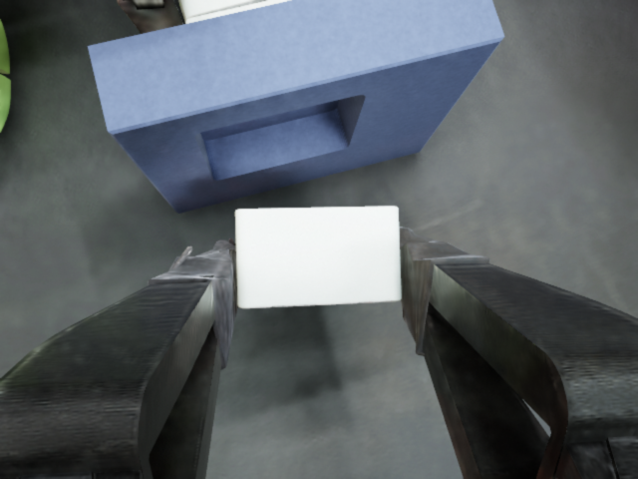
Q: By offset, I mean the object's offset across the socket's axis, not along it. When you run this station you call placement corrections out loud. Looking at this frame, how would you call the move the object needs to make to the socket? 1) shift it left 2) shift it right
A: 1
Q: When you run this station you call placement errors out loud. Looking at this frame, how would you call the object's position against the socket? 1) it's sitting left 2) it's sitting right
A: 2
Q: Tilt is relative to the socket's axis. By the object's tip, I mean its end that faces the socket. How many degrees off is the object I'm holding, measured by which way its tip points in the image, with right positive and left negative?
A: 13.8°
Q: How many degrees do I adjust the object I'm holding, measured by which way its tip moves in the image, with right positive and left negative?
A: -13.8°
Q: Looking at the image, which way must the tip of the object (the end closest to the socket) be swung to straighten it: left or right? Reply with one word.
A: left
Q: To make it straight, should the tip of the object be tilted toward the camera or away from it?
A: The tip should be tilted 6.0° away from the camera.
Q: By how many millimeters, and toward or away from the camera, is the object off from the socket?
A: 10.4 mm toward the camera.
